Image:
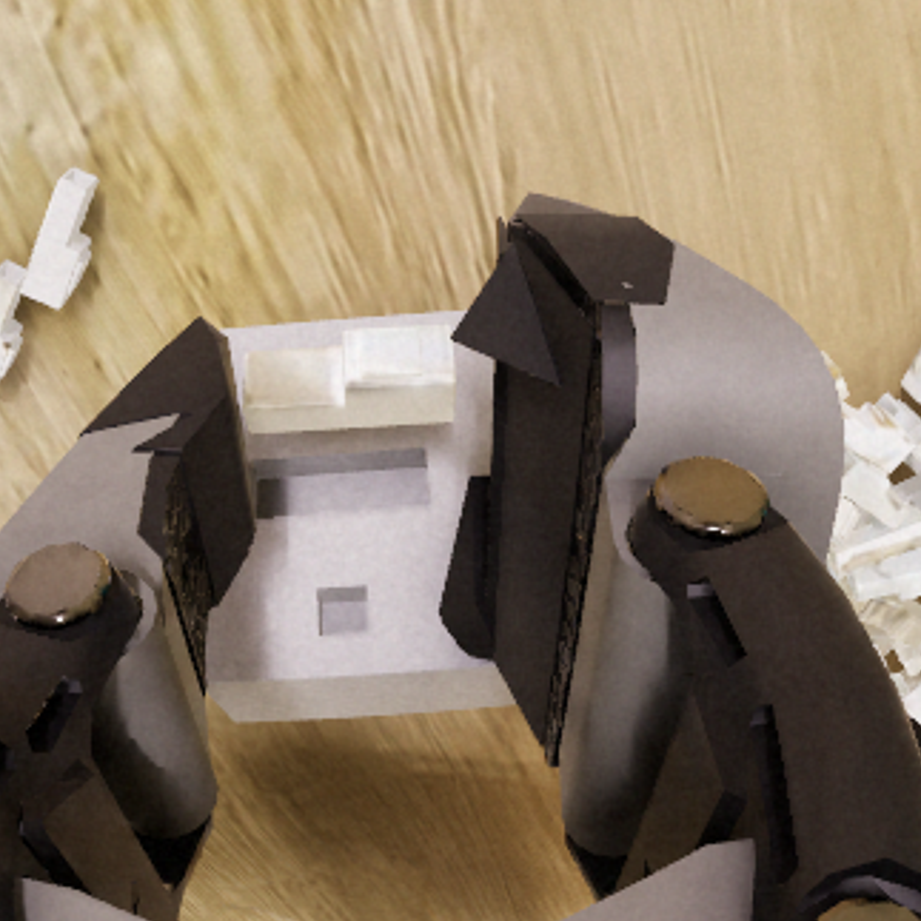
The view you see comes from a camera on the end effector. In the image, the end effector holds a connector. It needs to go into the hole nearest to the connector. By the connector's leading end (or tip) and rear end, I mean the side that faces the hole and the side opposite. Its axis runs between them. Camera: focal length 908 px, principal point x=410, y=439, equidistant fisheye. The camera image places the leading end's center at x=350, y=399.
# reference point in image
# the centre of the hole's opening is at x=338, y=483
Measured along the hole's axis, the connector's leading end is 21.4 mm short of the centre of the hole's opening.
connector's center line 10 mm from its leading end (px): x=345, y=353
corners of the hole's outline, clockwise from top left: x=250, y=460, x=425, y=447, x=430, y=506, x=249, y=519
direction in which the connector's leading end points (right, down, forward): [0.01, 0.51, 0.86]
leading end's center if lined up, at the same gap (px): x=321, y=405
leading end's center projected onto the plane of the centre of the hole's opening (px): x=363, y=478
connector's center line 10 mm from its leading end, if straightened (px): x=343, y=354
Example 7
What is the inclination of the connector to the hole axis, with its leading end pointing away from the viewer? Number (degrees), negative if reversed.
0
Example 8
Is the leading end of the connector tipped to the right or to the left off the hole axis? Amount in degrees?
left, 1°
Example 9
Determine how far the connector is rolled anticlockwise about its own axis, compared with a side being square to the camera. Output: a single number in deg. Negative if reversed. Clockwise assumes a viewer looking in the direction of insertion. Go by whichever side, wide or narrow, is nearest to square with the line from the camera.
-4
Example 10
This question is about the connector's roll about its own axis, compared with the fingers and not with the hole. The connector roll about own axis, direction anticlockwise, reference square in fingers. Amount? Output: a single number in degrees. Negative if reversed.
0
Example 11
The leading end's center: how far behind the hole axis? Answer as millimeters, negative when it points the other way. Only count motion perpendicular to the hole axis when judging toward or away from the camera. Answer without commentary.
0.0
